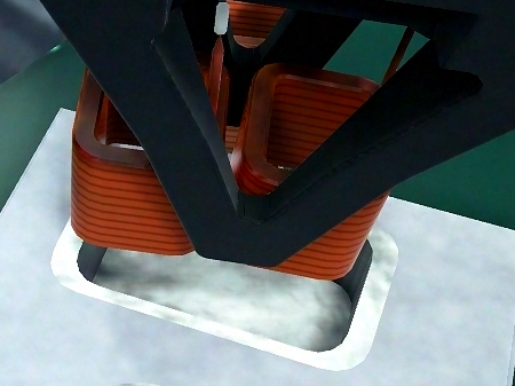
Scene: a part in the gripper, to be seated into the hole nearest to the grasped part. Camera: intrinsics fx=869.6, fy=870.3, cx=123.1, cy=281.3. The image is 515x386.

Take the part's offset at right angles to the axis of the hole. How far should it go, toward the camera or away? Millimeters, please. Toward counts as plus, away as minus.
+2.7 mm
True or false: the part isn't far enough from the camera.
False
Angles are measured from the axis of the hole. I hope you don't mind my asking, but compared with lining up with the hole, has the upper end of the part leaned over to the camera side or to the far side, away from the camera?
Far side
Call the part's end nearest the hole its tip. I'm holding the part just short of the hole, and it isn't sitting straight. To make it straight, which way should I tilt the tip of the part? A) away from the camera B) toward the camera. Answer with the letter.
A
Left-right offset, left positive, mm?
3.1 mm
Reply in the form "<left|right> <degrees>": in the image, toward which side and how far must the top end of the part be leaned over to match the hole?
left 3.7
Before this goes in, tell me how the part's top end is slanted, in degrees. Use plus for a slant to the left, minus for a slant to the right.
-3.7°
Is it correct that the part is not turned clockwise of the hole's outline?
Yes
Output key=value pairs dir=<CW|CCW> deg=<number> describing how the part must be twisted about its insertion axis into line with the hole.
dir=CW deg=12.6
